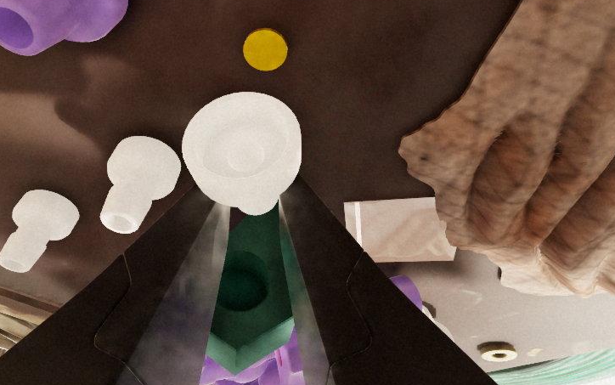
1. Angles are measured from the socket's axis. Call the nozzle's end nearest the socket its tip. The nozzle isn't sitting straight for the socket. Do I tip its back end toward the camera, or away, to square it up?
Away
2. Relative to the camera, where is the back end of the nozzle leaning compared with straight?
Toward the camera
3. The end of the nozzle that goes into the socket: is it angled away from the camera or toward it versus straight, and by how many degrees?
Away from the camera, 15°
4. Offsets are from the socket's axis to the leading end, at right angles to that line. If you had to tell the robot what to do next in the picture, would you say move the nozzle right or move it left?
I'd say move it left.
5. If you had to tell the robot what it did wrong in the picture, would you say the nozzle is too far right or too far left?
I'd say it's too far right.
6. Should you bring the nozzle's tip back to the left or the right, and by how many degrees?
The left, 9°
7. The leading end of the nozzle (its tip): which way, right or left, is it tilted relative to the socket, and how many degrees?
Right, 9°
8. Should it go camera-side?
Yes.
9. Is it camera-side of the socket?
No.
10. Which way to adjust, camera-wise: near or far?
Near.
